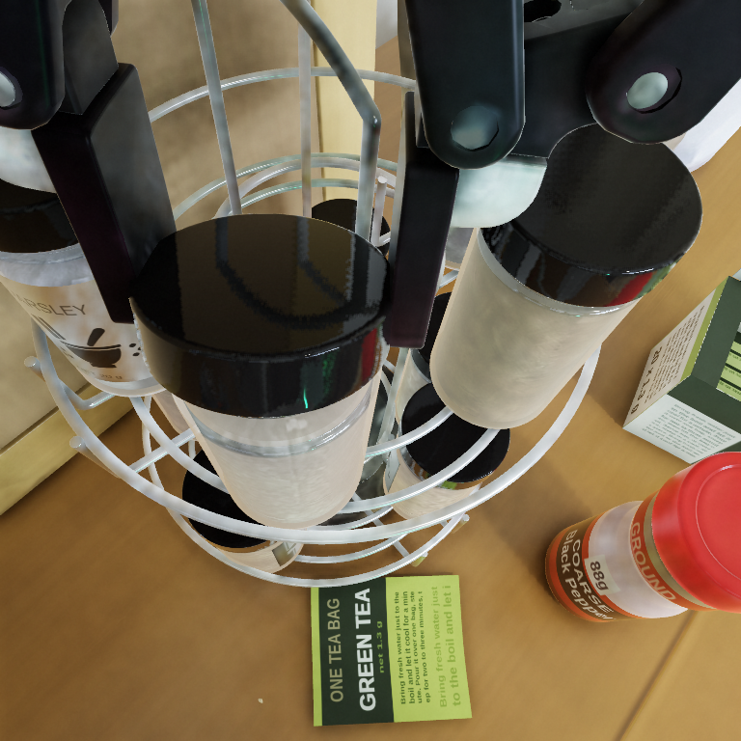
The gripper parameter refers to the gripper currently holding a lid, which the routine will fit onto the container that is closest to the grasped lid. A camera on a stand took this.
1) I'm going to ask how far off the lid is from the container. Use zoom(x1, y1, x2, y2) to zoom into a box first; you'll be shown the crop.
zoom(100, 200, 490, 590)
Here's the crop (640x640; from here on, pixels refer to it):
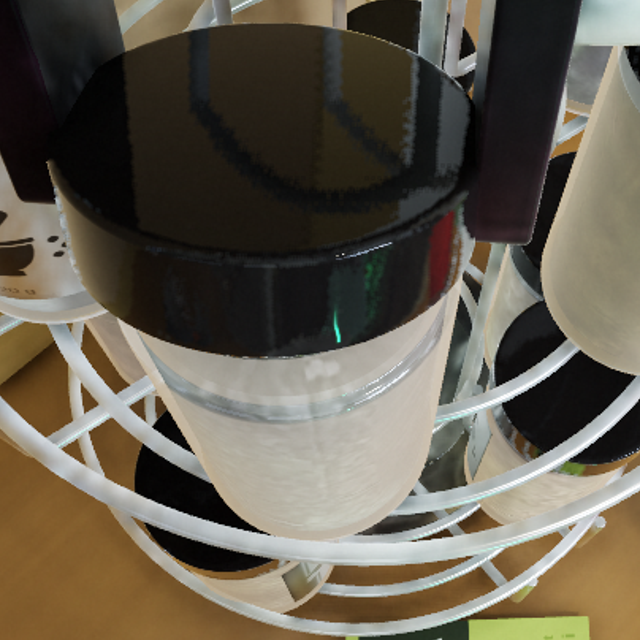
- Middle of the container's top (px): [288, 249]
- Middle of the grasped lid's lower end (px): [277, 214]
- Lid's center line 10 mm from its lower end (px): [274, 139]
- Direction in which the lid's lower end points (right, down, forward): [-0.08, 0.75, 0.66]
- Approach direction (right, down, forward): [-0.07, 0.44, 0.90]
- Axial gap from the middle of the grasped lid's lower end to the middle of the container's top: 1.0 cm
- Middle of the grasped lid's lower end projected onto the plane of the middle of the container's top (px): [284, 255]
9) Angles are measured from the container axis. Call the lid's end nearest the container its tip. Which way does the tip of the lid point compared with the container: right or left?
Left
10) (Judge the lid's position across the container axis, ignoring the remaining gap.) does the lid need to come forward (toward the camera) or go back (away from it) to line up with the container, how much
back, 1 mm
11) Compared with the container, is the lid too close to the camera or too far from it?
Too close
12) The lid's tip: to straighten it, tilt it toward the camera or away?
Away, by 22°.
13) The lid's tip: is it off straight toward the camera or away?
Toward, by 22°.
